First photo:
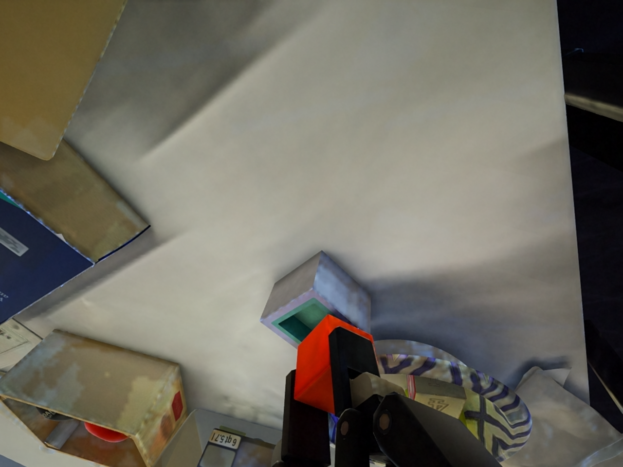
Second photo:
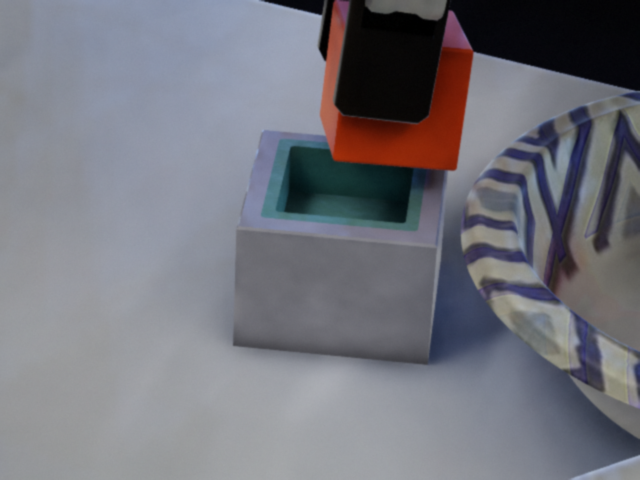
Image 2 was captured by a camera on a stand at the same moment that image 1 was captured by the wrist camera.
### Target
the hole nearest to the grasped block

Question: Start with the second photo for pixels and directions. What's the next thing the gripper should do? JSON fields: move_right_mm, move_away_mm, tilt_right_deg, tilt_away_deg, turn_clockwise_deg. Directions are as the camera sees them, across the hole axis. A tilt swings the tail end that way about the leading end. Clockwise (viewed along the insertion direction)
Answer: {"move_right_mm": -8.8, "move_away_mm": -8.9, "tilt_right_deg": -4, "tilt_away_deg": -10, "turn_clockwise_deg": 12}
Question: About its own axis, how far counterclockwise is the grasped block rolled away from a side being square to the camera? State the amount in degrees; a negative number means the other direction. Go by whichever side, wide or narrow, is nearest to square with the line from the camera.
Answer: 10.6
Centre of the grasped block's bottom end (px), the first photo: x=334, y=340
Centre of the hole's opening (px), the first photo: x=313, y=328
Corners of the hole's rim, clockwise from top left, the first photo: x=277, y=323, x=313, y=302, x=351, y=334, x=313, y=351
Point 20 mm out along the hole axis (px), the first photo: x=307, y=360
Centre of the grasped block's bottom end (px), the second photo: x=386, y=144
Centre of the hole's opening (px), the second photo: x=346, y=183
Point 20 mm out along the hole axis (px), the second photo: x=350, y=109
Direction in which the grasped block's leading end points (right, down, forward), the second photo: [-0.13, 0.92, 0.38]
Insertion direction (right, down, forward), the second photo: [-0.04, 0.85, 0.53]
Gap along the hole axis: 6.3 mm
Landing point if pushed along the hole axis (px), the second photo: x=384, y=166
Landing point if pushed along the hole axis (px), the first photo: x=335, y=331
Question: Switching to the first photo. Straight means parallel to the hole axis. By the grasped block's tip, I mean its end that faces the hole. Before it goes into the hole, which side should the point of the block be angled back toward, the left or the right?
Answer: It should be angled back toward the right.
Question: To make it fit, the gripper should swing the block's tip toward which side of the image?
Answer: Right
